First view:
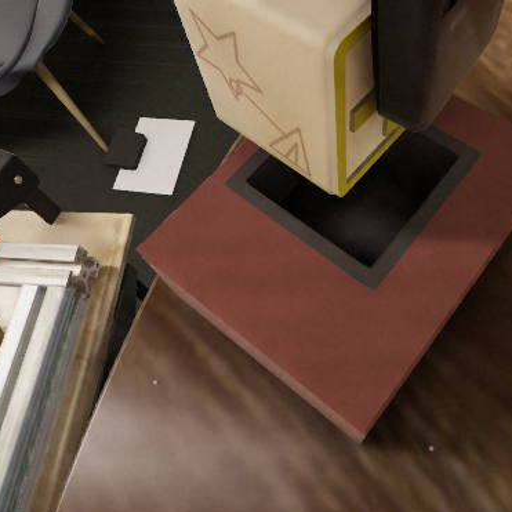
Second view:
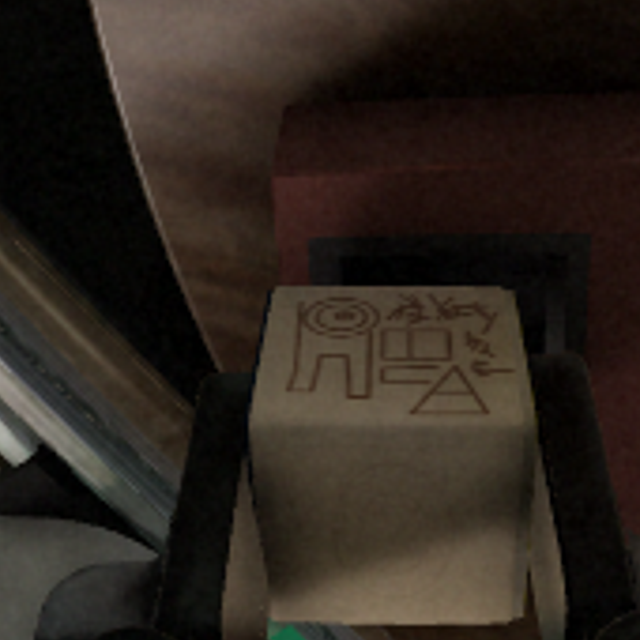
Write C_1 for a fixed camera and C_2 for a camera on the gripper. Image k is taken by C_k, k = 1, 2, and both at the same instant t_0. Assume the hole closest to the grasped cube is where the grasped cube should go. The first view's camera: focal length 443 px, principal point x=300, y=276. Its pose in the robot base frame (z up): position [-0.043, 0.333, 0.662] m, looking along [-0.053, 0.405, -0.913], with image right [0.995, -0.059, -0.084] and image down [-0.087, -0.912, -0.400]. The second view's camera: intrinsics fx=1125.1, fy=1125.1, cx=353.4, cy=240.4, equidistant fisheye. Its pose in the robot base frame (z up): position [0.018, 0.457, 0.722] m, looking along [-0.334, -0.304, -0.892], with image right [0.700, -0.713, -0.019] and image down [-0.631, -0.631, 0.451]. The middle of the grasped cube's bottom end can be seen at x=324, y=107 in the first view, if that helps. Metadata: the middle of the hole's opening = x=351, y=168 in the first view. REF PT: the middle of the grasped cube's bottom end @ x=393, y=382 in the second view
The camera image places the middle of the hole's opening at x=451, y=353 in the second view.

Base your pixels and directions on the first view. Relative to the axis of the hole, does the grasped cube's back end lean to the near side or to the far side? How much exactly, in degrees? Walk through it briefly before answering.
If it were straight, the grasped cube would be seen about 44° from end-on
It's seen about 45° from end-on
Its back end leans 45 - 44 = 1° to the far side, so its leading end points to the near side
Answer: Far side, 1 degree

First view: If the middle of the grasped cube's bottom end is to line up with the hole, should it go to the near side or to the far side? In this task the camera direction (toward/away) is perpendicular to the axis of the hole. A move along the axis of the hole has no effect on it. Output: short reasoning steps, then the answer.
The first view: leading end at x=324, y=107, hole at x=351, y=168
The second view: leading end at x=393, y=382, hole at x=451, y=353
Let g be the gap along the axis, d the offset away from the first view's camera, and s the offset to the right in the first view
s ≈ -5.2 mm
In the first view it looks 11.2 mm out along the axis: 0.6 g + 0.8 d + 0.04 s = 11.2
In the second view it looks 3.0 mm out along the axis: 0.54 g - 0.7 d - 0.46 s = 3.0
Solving: g = 9.9 mm, d = 6.8 mm
Answer: Near side

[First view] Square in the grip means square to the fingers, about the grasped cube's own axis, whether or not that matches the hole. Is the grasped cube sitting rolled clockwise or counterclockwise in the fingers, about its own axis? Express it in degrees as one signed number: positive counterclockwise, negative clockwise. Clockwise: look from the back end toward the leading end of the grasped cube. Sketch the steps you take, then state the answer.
Across its leading end, its midline runs from x=264, y=73 to x=391, y=145
Square in the fingers, that would run from x=262, y=75 to x=393, y=143
So it's rolled about 2° clockwise
Answer: -2
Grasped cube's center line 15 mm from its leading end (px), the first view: x=321, y=35
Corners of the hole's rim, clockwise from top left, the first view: x=336, y=87, x=462, y=153, x=370, y=268, x=242, y=183
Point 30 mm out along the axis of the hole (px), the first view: x=355, y=36
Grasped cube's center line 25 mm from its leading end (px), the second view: x=394, y=501
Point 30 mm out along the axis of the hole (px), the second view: x=465, y=488
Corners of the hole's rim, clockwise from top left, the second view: x=331, y=258, x=567, y=248, x=558, y=438, x=345, y=447
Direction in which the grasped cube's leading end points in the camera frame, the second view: [0.03, -0.44, 0.90]
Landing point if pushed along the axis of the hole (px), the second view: x=392, y=342
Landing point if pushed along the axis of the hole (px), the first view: x=326, y=142
